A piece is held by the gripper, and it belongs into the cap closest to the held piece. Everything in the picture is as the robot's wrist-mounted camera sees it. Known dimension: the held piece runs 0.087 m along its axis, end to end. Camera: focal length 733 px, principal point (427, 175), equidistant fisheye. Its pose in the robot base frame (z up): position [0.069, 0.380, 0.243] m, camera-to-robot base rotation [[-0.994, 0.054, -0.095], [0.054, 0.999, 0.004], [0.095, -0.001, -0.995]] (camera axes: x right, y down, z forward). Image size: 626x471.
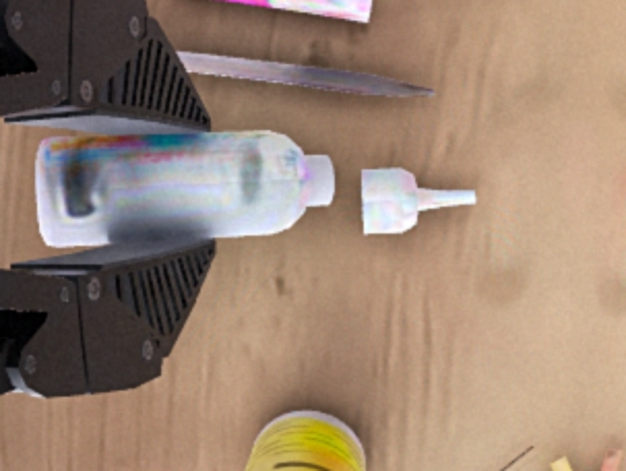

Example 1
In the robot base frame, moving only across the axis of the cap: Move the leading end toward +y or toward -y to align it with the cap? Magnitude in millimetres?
7 mm +y
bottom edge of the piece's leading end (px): (327, 204)
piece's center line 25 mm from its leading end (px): (247, 183)
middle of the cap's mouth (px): (362, 201)
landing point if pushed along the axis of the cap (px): (361, 178)
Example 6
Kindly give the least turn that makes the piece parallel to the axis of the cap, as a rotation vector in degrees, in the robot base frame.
[0, 21, 0]
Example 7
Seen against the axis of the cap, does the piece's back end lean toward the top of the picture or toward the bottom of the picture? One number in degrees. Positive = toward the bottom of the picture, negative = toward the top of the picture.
1
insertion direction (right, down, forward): [0.99, -0.04, 0.10]
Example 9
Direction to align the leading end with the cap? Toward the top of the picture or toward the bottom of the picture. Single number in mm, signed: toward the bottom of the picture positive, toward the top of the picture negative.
7
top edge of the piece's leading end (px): (324, 154)
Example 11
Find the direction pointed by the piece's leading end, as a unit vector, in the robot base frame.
[-0.94, 0.01, -0.35]
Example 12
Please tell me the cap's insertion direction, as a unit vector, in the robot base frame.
[-1.00, 0.01, 0.00]
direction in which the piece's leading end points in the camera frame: [0.90, -0.04, 0.44]
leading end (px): (326, 179)
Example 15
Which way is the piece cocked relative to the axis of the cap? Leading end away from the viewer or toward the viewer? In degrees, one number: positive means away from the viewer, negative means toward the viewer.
21
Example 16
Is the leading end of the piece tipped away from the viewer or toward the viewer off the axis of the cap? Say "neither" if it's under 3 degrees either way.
away
